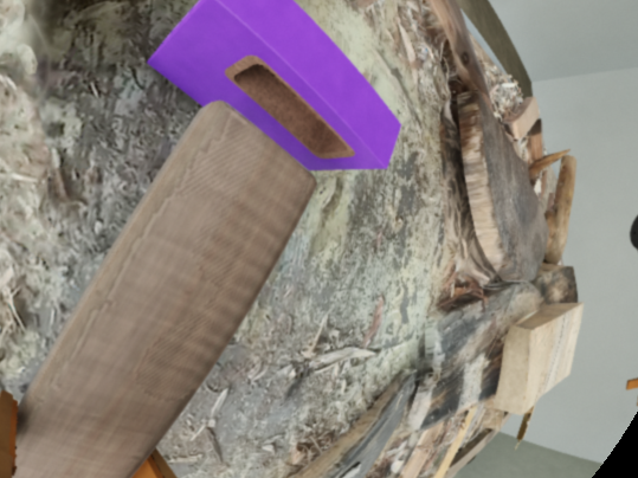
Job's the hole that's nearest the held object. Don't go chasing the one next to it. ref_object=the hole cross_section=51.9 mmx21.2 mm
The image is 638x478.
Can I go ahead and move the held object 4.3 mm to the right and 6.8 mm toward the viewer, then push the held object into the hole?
Not yet. That move goes the wrong way. Turn the held object 2° clockwise, as seen from its back end. Shift the held object 4.3 mm to the right and 6.8 mm away from the viewer. Then slide it straight in.
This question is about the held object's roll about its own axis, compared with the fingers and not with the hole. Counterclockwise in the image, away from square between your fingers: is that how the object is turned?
Yes
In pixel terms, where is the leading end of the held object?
[263, 143]
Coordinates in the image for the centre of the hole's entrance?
[292, 113]
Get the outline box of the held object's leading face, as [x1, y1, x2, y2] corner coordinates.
[202, 95, 322, 180]
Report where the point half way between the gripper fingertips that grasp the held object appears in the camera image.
[75, 437]
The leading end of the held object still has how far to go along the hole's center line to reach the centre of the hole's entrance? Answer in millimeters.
19.5 mm
